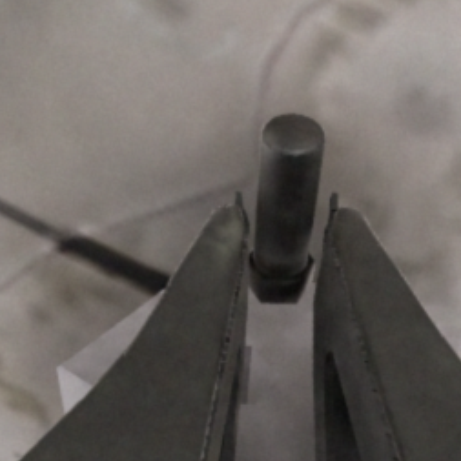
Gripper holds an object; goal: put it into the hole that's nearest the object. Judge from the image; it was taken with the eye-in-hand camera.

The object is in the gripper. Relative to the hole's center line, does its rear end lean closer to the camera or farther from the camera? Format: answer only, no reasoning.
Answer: Closer
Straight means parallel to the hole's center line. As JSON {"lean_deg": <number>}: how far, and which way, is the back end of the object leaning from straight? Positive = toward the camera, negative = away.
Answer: {"lean_deg": 18}
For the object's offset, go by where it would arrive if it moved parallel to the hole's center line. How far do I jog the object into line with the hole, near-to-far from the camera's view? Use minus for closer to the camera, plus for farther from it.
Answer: -4.6 mm
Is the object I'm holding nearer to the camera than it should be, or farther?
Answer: It's farther than it should be.
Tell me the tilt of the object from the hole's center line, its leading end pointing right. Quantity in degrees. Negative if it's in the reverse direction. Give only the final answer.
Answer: 1
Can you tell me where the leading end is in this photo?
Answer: (277, 282)
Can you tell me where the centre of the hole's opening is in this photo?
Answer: (227, 372)
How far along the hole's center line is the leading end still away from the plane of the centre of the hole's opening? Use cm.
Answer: 1.68 cm
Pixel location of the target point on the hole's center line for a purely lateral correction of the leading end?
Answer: (232, 295)
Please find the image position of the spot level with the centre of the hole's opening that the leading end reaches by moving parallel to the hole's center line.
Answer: (269, 358)
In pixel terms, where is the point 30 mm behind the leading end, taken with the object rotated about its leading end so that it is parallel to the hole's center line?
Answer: (295, 106)
